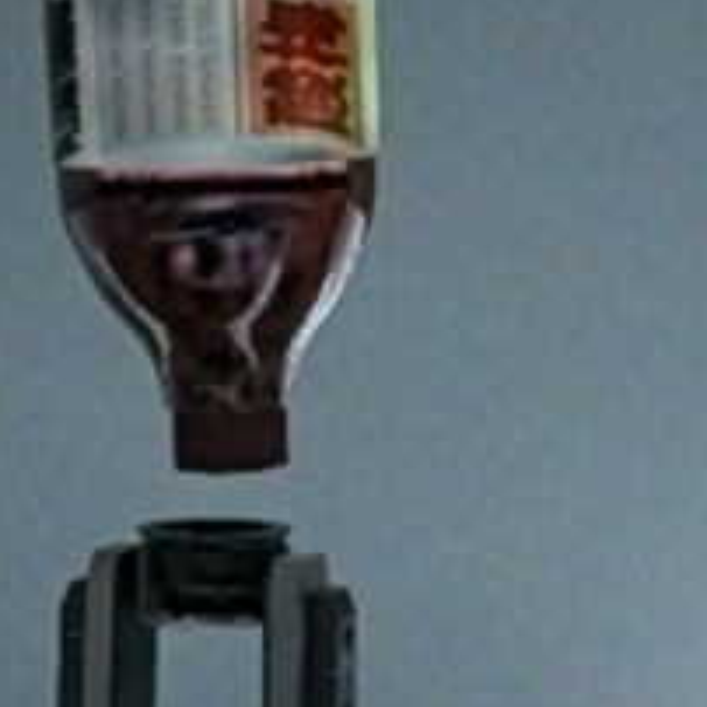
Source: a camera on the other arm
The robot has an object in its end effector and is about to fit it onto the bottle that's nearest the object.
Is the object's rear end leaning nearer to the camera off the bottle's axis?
Yes
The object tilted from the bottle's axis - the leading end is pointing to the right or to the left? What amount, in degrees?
Right, 3.0 degrees
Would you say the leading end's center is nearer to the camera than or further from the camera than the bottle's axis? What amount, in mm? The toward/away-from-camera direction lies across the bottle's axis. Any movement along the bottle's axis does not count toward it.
Unclear from this view: somewhere between 23.0 mm nearer and 8.0 mm nearer. A closer look or another angle would help.
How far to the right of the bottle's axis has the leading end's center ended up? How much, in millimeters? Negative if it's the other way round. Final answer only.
-3.8
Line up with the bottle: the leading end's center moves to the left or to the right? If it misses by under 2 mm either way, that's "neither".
Right
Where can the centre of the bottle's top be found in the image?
(230, 463)
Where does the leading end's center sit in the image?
(214, 526)
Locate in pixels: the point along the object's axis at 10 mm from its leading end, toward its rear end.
(214, 578)
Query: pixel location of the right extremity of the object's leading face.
(291, 526)
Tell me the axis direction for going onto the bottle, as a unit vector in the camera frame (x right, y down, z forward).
[-0.02, -0.98, -0.18]
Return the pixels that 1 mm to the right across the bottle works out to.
5.1
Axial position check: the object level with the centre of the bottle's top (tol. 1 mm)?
No
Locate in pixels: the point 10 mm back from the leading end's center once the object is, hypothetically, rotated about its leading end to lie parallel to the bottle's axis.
(216, 577)
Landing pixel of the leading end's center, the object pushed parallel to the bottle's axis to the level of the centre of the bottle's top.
(212, 479)
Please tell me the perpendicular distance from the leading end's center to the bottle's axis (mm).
14.7 mm
